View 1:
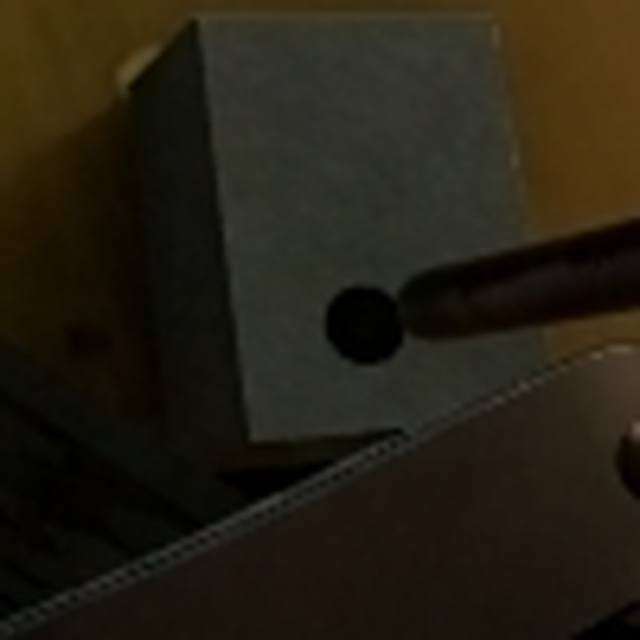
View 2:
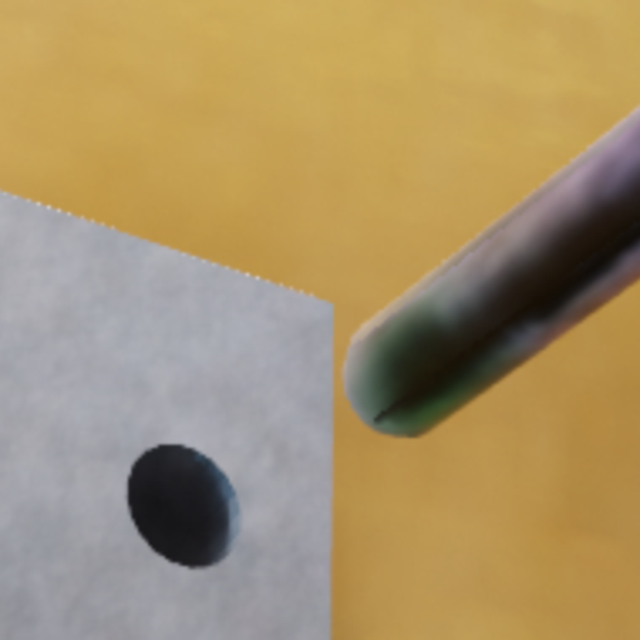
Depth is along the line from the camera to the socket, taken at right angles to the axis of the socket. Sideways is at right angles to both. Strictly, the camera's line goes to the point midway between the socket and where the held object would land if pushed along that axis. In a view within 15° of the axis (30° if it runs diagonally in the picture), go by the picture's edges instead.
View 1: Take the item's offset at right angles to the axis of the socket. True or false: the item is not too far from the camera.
True
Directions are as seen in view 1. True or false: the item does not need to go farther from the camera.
False
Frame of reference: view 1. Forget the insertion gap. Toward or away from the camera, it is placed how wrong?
Too much toward the camera
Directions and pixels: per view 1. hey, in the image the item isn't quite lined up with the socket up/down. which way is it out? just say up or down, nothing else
down
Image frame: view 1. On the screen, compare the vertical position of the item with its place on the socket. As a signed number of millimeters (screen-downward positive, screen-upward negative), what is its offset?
+1.4 mm
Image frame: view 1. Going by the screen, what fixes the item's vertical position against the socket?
Bring it higher
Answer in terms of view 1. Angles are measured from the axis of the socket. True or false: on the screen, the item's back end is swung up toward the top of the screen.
False
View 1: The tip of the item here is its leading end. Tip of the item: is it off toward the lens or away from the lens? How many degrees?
Away from the lens, 2.2°
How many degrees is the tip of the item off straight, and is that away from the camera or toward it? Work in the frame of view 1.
2.2°, away from the camera
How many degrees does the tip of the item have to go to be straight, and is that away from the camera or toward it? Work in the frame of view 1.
2.2°, toward the camera
